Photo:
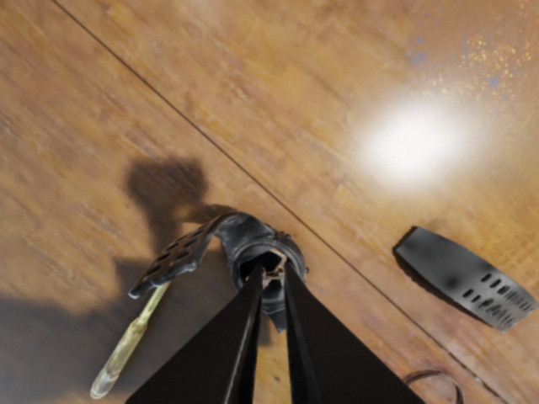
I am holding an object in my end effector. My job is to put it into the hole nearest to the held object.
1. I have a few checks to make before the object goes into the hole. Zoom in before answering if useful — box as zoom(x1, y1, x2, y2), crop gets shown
zoom(220, 190, 350, 320)
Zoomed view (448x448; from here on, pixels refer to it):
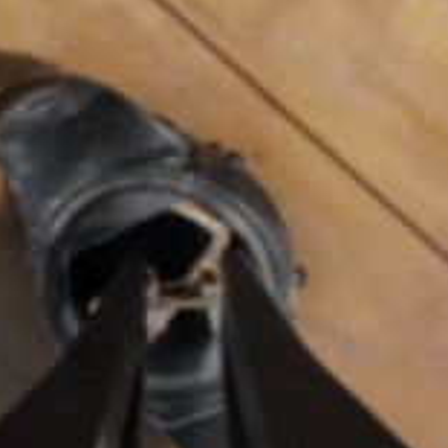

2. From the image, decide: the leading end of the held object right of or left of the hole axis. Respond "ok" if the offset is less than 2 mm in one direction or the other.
Right

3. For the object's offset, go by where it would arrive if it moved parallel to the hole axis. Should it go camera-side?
No.

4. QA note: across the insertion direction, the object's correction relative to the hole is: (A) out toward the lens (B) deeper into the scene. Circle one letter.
B

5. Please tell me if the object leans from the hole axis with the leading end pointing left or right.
Left

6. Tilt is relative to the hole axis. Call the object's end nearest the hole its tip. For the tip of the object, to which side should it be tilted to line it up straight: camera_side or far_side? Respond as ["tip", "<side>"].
["tip", "far_side"]

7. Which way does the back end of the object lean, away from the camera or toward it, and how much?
Away from the camera, 20.4 degrees.

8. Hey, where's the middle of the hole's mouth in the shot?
(157, 291)

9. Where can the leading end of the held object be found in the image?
(183, 290)

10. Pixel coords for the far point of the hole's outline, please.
(138, 380)

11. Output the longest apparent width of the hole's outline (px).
206 px

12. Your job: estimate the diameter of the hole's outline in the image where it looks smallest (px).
185 px

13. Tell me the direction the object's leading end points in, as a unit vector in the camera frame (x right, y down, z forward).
[0.03, -0.53, 0.85]

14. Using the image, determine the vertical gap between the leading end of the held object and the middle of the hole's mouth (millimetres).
3.5 mm

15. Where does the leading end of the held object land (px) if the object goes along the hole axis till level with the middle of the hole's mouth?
(185, 279)
